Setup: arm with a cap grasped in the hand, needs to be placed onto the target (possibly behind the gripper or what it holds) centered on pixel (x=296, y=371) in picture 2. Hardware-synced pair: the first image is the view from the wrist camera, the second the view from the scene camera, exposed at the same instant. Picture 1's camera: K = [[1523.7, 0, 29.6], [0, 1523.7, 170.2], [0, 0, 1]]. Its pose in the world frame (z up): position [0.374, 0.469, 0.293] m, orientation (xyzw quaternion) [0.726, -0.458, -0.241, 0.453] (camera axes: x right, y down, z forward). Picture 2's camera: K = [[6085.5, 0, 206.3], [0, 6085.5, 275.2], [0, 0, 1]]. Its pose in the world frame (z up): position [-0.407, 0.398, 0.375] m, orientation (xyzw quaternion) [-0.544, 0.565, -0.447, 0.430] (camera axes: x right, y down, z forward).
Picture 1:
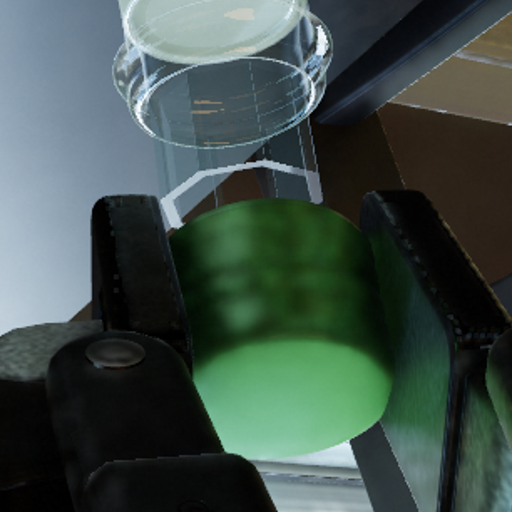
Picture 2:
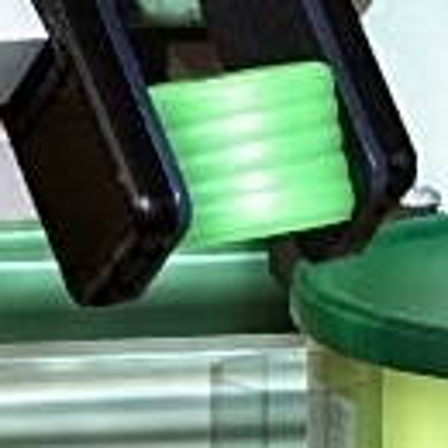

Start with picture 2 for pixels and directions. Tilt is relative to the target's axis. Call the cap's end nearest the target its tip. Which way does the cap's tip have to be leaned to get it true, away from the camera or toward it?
Away
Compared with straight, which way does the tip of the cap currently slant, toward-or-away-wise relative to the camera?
Toward the camera
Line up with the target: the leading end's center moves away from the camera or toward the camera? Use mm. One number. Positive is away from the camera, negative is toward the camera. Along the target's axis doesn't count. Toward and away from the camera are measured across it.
-7.9
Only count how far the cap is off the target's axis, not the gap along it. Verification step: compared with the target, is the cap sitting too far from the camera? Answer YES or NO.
YES
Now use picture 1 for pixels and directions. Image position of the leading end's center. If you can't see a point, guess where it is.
(259, 268)
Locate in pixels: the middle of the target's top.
(242, 200)
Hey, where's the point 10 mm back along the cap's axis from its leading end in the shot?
(270, 341)
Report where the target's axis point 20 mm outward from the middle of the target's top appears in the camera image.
(265, 353)
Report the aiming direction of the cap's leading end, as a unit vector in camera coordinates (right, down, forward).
[-0.02, -0.74, 0.67]
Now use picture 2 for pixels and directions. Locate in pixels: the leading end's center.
(242, 234)
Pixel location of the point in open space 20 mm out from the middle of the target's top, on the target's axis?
(296, 194)
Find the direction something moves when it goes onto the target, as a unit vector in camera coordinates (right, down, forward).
[0.00, 0.97, 0.23]
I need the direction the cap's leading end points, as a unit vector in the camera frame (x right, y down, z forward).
[0.16, 0.99, 0.05]
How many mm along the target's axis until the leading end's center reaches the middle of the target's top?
13.6 mm
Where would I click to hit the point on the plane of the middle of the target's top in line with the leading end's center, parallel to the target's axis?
(242, 354)
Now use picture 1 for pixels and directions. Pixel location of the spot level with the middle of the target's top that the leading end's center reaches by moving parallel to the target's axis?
(243, 162)
